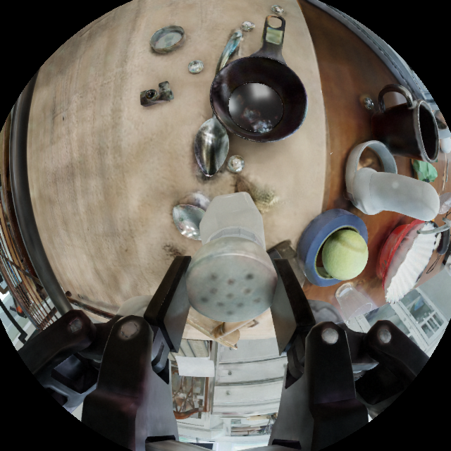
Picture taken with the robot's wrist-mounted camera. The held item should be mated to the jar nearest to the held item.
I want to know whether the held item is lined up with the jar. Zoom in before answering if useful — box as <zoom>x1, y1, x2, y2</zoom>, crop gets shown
<zoom>170, 180, 320, 330</zoom>
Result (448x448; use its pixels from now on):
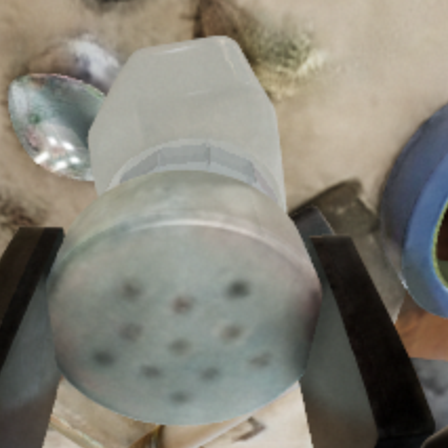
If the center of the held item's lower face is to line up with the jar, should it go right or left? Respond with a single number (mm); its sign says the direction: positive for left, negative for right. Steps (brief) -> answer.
Leading end at (181, 279), jar at (193, 244)
Gap along the axis ≈ 14.5 mm
Pushed straight on, it lands at (182, 232)
Its miss has a component of 11.6 px left
Scale that way ≈ 5.24 px/mm
Offset = 11.6 / 5.24 = 2.2 mm
Answer: -2.2
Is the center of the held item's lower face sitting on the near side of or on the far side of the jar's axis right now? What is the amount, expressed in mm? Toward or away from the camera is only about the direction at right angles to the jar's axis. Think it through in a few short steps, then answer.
Leading end at (181, 279), jar at (193, 244)
Gap along the axis ≈ 14.5 mm
Pushed straight on, it lands at (182, 232)
Its miss has a component of 12.2 px to the near side
Scale that way ≈ 4.37 px/mm
Offset = 12.2 / 4.37 = 2.8 mm
Answer: Near side, 2.8 mm
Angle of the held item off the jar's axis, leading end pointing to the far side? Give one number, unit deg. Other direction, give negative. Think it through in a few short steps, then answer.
Leading end at (181, 279)
10 mm back along its center line: (181, 316)
If it were straight, that would be at (181, 319)
The difference has a component of 2.8 px to the near side
At about 4.92 px/mm, that's 2.8 / 4.92 = 0.6 mm
Its back end leans asin(0.6 / 10) = 3° that way, so its leading end points to the far side
Answer: 3
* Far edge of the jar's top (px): (194, 313)
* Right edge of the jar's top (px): (284, 242)
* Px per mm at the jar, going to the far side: 4.3
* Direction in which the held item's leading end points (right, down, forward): [0.03, -0.31, 0.95]
